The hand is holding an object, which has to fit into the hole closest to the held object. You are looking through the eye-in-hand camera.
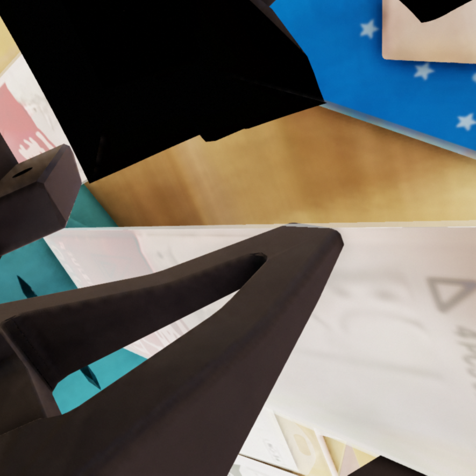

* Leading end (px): (78, 290)
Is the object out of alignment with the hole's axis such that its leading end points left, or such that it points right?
Left
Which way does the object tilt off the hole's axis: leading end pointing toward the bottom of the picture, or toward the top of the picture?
Down
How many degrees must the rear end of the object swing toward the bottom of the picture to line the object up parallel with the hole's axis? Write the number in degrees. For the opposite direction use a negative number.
+5
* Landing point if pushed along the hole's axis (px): (78, 289)
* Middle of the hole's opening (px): (60, 335)
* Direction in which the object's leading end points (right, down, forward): [-0.62, 0.06, 0.78]
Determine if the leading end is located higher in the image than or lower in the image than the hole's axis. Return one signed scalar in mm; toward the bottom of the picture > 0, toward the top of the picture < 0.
-24.6
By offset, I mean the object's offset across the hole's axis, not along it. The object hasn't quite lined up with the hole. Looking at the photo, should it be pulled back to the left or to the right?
It should be pulled back to the left.
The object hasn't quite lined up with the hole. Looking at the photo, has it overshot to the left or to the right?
It has overshot to the right.
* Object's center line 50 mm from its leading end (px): (120, 300)
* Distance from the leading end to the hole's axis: 26.4 mm
